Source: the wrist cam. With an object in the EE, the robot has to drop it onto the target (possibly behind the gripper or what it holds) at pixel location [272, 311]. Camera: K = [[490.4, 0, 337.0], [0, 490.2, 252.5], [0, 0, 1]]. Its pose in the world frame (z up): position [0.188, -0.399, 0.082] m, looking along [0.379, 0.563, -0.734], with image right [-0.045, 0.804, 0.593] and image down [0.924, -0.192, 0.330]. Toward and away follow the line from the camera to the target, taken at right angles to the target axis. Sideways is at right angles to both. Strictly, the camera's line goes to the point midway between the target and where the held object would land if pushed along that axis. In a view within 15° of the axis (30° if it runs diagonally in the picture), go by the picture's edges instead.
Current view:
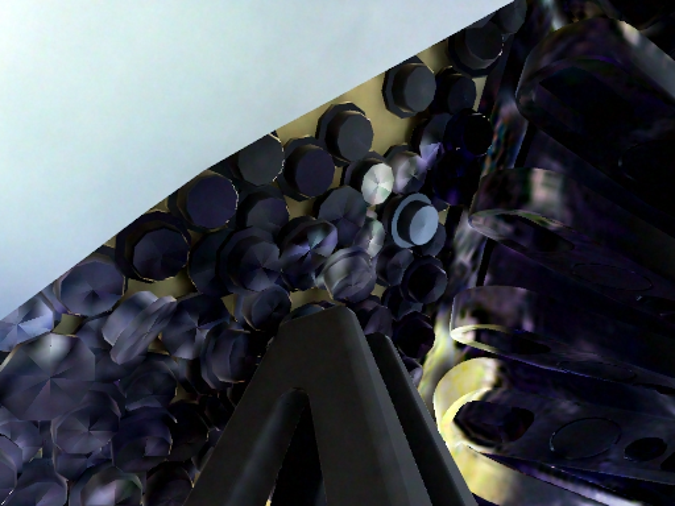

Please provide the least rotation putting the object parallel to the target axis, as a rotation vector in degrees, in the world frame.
[-1, -2, 0]
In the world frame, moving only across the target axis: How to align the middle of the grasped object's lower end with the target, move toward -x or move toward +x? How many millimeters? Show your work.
Move toward the bottom of the picture ≈ 0.4 mm, along [0.66, -0.75, 0.00]
Move further from the camera ≈ -3.6 mm, along [0.75, 0.66, 0.00]
x: 0.4 × 0.66 + -3.6 × 0.75 = -2.4 mm
Answer: -x, 2.4 mm
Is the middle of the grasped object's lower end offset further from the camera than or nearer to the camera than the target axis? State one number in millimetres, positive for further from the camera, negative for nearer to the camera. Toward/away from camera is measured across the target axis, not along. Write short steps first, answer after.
Leading end at (302, 334), target at (272, 311)
Gap along the axis ≈ 7.0 mm
Pushed straight on, it lands at (284, 318)
Its miss has a component of 13.3 px further from the camera
Scale that way ≈ 3.7 px/mm
Offset = 13.3 / 3.7 = 3.6 mm
Answer: 3.6
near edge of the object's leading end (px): (283, 318)
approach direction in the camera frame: [-0.59, -0.33, 0.73]
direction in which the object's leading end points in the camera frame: [-0.58, -0.37, 0.73]
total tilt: 2 degrees
